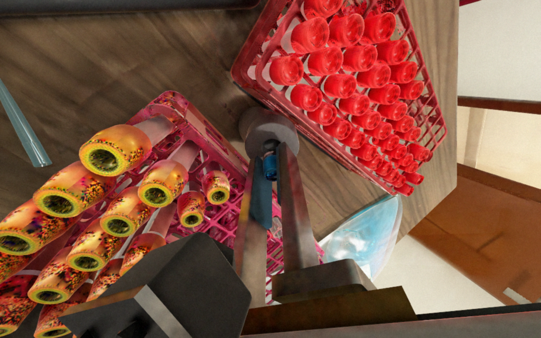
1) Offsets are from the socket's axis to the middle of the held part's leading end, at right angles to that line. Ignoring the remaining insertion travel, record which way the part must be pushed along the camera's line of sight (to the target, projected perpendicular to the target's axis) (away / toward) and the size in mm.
Toward, 1.9 mm
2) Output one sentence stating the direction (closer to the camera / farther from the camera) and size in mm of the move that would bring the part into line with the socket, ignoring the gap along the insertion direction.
Move it 1.9 mm closer to the camera.
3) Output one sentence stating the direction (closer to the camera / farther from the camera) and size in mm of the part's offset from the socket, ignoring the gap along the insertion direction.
The part is 1.9 mm farther from the camera.
